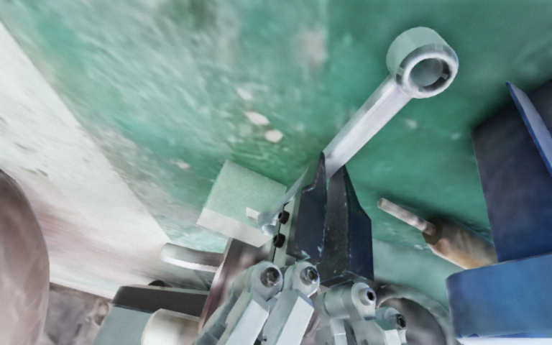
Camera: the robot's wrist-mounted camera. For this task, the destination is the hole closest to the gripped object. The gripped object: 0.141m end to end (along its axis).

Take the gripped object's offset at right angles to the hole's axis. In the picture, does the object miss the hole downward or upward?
It misses downward in the picture.
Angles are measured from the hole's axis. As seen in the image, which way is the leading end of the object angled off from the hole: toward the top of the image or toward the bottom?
bottom
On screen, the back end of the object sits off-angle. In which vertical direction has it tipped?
Up
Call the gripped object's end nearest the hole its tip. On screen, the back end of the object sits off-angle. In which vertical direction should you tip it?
Down
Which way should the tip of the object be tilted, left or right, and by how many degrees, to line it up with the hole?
Right, 4.2 degrees
